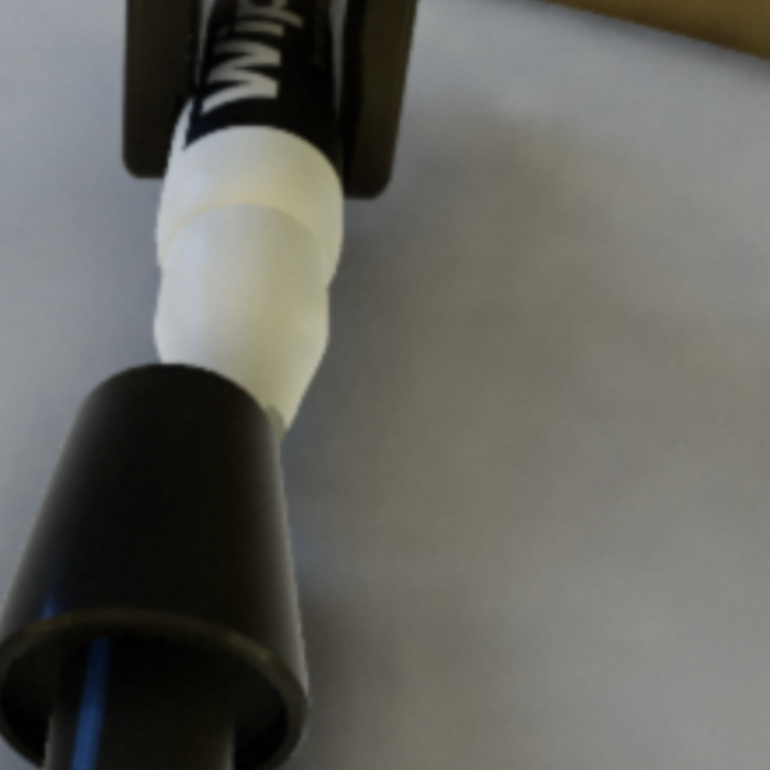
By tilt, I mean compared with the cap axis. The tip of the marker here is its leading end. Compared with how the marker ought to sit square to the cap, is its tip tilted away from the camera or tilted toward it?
Away from the camera
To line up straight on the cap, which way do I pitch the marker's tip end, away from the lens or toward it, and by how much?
Toward the lens, 10°
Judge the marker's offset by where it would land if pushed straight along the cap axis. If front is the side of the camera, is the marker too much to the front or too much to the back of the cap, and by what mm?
Too much to the back, 0.7 mm.
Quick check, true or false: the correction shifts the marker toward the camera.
True
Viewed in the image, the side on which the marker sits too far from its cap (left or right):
Right
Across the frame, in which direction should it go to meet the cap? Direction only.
left
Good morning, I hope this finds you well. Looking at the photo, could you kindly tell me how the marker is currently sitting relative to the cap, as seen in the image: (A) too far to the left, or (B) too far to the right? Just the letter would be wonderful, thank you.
B
